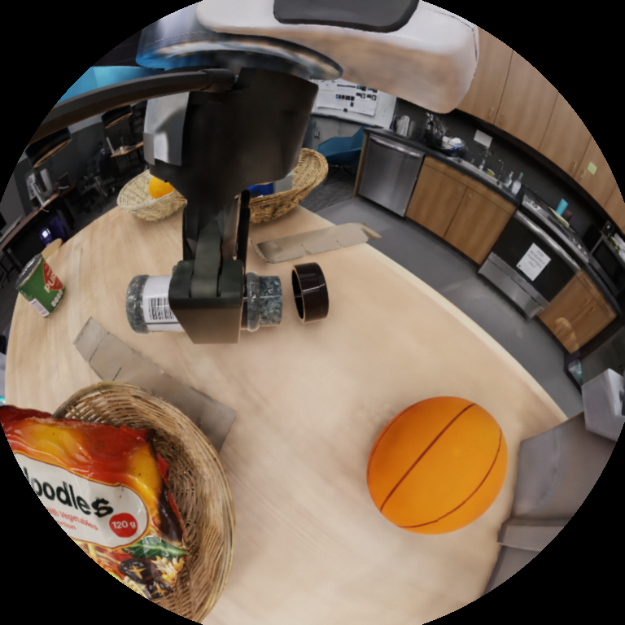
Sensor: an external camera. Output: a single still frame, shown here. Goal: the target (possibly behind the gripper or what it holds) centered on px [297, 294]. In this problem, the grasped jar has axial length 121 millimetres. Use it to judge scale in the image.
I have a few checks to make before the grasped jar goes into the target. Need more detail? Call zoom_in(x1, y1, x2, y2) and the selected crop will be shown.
zoom_in(70, 190, 330, 450)
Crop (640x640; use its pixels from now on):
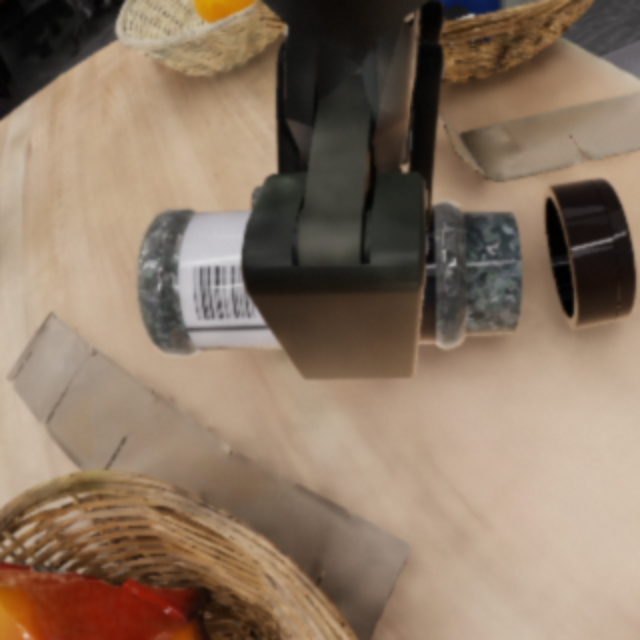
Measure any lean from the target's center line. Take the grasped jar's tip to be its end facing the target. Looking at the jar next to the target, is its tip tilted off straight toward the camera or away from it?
Its tip is tilted off away from the camera.
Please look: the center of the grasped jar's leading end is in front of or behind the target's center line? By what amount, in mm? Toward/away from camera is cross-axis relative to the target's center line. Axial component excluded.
Hard to tell from this view: somewhere between 12 mm in front and 7 mm behind. I'd look again from closer, or from another side.
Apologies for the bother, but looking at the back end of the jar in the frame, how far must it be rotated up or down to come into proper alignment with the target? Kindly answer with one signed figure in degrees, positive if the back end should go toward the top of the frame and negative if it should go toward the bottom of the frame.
-10°
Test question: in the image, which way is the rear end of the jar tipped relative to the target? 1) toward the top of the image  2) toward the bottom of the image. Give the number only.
1
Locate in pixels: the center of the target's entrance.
[558, 258]
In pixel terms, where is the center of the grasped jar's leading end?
[509, 272]
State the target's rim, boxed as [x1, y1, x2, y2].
[545, 197, 574, 318]
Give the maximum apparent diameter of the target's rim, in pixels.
123 px
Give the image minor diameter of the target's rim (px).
19 px
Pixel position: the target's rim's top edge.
[547, 196]
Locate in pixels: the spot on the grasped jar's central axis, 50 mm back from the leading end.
[360, 276]
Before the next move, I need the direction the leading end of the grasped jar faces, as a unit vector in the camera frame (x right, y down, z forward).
[0.94, -0.03, 0.33]
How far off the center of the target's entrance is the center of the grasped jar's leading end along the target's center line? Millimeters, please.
17 mm
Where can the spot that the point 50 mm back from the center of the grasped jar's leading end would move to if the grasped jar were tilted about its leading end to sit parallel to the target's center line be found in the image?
[365, 301]
